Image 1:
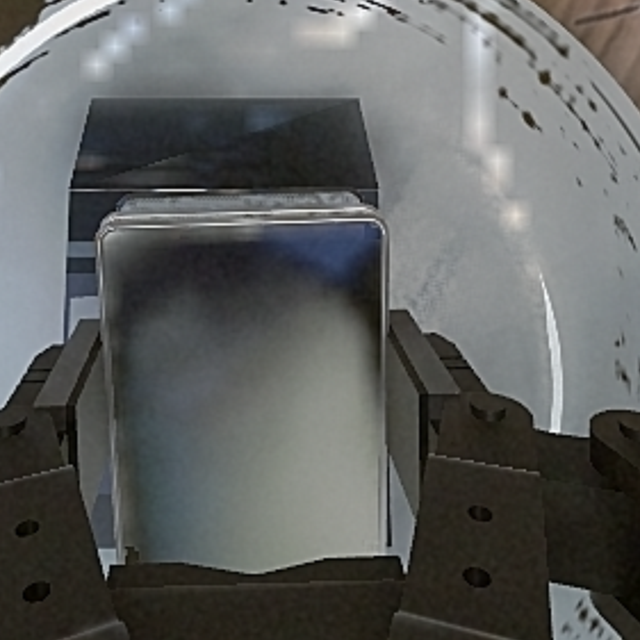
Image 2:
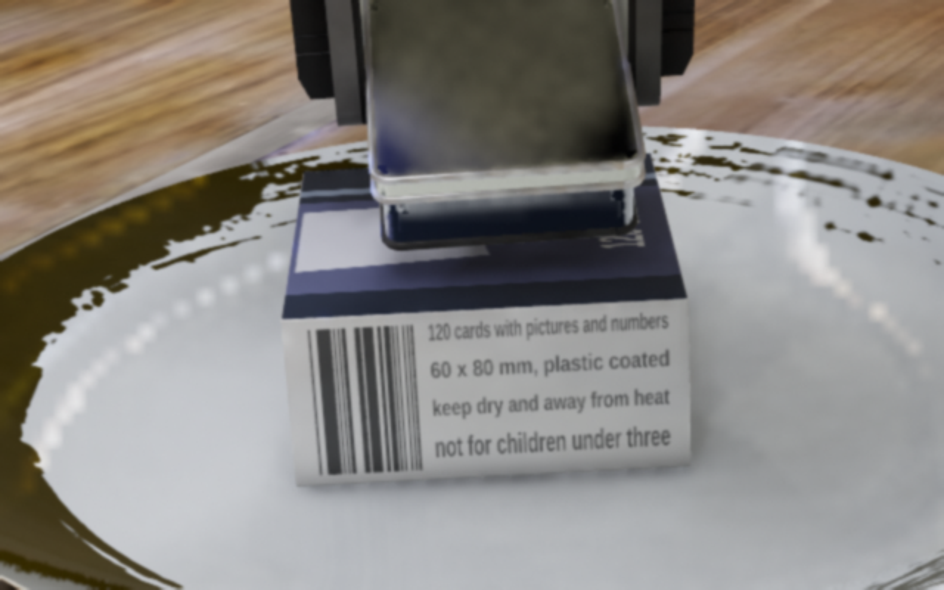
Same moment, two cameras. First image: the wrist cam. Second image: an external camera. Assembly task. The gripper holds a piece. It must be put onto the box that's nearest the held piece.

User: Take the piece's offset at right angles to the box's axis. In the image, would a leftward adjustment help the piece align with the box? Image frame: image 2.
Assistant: Yes
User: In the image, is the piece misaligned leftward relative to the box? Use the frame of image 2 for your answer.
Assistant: No
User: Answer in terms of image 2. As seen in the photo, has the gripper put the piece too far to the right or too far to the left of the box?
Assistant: It has put it too far to the right.
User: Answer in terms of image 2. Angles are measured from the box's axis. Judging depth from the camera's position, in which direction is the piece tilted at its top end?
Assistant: Toward the camera's position
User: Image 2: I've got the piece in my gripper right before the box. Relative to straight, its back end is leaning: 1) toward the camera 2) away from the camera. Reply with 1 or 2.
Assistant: 1
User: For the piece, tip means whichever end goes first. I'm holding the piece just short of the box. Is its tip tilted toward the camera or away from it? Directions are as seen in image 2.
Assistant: Away from the camera.
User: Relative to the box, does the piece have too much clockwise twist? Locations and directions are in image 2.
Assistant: No.
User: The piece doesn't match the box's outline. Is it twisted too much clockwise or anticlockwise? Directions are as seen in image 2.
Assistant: anticlockwise
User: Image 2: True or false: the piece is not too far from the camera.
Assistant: False
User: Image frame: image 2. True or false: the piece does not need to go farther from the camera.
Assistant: True
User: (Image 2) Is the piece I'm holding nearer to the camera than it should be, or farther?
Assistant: It's farther than it should be.
